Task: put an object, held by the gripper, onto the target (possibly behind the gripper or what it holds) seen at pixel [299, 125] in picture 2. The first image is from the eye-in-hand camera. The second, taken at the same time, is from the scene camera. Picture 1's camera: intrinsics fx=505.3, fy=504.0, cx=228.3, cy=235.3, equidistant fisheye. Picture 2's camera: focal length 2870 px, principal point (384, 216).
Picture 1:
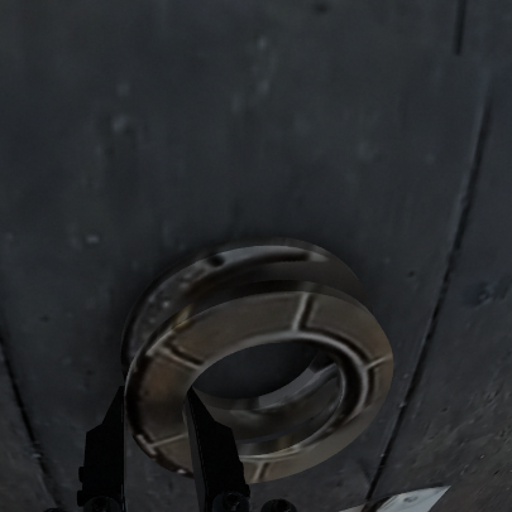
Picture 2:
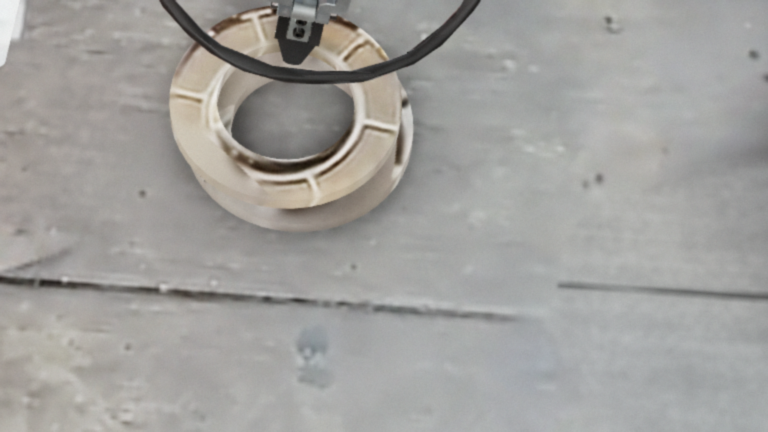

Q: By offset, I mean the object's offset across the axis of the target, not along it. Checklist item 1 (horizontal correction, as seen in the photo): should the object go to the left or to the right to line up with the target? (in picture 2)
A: Right
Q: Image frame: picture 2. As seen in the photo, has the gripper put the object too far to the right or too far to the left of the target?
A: It has put it too far to the left.
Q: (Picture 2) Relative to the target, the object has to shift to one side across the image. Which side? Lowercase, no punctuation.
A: right
